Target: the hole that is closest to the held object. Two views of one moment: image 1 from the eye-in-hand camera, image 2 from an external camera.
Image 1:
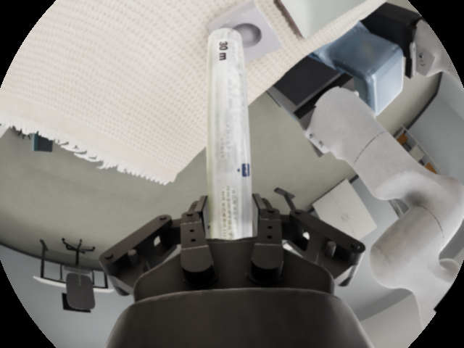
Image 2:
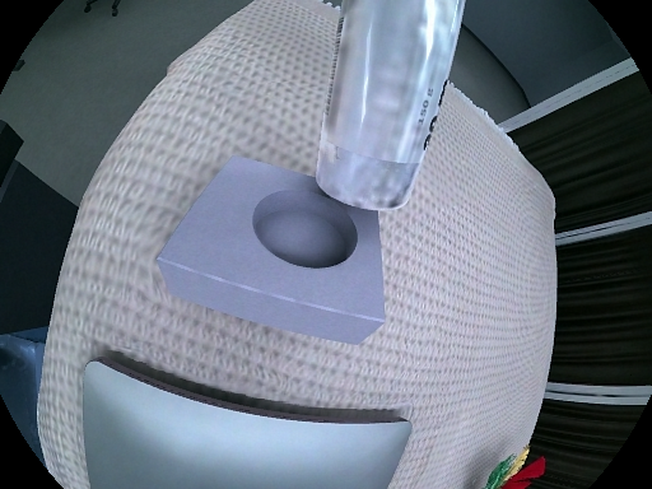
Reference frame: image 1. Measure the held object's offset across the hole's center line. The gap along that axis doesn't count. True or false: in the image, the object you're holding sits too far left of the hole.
True
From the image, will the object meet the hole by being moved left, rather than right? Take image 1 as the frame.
No
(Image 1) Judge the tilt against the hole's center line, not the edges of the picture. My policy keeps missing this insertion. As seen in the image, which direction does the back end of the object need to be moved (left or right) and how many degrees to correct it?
Right, 2.3 degrees
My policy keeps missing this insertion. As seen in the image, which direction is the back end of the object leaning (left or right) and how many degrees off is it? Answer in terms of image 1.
Left, 2.3 degrees
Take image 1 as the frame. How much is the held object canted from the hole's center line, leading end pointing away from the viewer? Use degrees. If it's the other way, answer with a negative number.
-11.8
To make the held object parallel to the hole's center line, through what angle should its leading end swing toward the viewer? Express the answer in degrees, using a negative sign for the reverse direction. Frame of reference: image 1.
-11.8
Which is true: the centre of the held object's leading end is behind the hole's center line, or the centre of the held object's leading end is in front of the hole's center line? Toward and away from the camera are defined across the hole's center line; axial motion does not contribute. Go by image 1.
In front
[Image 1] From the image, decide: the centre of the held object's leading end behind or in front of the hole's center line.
In front
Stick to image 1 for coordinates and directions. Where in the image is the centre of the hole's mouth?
(245, 36)
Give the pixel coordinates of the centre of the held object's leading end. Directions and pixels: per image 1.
(224, 38)
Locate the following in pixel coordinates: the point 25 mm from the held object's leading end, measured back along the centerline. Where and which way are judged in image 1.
(225, 54)
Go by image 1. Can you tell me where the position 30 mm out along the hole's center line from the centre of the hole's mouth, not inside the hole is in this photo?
(248, 50)
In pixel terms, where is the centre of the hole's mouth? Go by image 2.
(306, 223)
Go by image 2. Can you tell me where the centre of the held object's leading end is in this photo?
(362, 187)
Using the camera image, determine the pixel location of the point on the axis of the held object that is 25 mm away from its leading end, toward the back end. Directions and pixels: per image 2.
(377, 125)
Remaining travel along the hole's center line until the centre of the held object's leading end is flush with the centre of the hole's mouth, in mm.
10.5 mm
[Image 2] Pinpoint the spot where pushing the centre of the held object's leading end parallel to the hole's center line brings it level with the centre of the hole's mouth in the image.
(352, 207)
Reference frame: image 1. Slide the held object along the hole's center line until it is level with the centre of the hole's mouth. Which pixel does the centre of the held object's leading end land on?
(224, 34)
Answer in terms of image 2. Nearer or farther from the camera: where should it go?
nearer
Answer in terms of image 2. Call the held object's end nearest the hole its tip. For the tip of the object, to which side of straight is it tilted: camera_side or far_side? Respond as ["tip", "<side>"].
["tip", "camera_side"]
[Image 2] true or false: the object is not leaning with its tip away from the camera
true
